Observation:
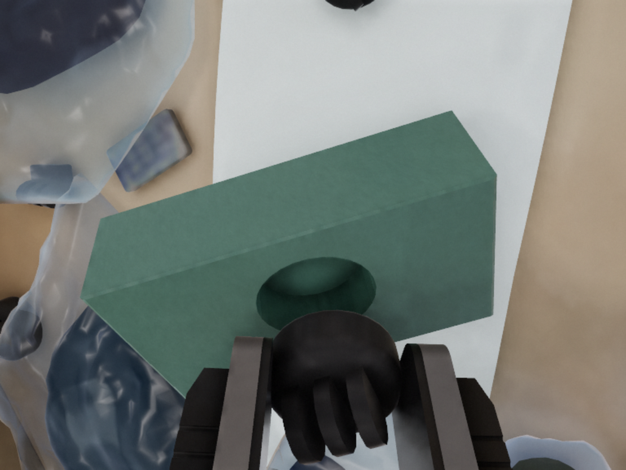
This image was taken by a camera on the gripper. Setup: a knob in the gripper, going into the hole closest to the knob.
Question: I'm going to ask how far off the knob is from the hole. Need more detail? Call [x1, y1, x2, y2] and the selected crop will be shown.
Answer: [120, 170, 420, 470]
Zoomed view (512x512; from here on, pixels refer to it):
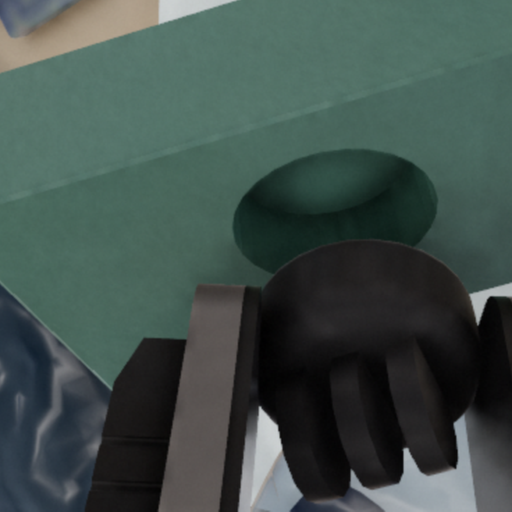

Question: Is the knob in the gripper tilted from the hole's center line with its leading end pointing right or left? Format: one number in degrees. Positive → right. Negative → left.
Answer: 6

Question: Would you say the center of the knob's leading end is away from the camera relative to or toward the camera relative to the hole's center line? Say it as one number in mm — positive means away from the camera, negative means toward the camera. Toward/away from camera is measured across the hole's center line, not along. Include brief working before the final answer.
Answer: Leading end at (363, 321), hole at (336, 220)
Gap along the axis ≈ 14.8 mm
Pushed straight in, it lands at (344, 225)
Its miss has a component of 6.7 px away from the camera
Scale that way ≈ 4.54 px/mm
Offset = 6.7 / 4.54 = 1.5 mm
Final answer: 1.5

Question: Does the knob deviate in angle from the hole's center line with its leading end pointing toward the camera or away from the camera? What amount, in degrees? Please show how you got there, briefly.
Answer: If it were straight, the knob would be seen about 60° from end-on
It's seen about 46° from end-on
Its tail end leans 60 - 46 = 14° toward the camera, so its leading end points away from the camera
Final answer: Away, 14 degrees

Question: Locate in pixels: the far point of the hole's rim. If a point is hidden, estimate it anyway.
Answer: (347, 277)

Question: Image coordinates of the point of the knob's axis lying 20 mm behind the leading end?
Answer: (370, 467)

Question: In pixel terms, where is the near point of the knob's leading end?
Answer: (350, 236)

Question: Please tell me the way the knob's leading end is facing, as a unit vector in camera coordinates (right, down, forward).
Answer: [0.00, -0.52, 0.86]
